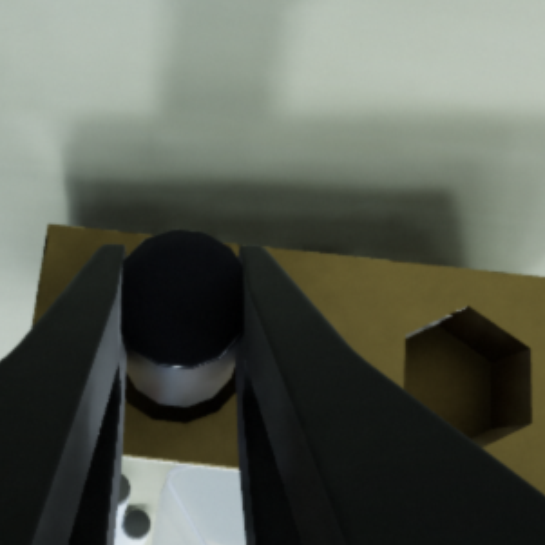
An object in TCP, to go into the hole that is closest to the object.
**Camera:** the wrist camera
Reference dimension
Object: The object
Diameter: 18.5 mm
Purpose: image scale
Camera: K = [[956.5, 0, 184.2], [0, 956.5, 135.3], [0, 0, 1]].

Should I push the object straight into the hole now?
Yes. It's lined up and straight, so slide it straight in.

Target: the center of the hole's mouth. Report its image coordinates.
[177, 346]

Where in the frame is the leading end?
[179, 346]

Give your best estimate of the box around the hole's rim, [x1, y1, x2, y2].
[104, 274, 251, 422]

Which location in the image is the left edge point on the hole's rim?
[103, 346]

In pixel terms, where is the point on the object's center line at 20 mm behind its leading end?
[180, 327]

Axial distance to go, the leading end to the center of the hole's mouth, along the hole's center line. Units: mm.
Hard to tell from nearly end-on: roughly 0 to 10 mm. A side view would settle it.

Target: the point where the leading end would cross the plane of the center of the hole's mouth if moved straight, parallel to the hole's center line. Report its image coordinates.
[179, 346]

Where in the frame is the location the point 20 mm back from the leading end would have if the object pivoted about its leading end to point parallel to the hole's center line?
[179, 327]

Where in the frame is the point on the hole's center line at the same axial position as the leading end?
[177, 346]

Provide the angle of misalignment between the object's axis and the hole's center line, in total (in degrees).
1°
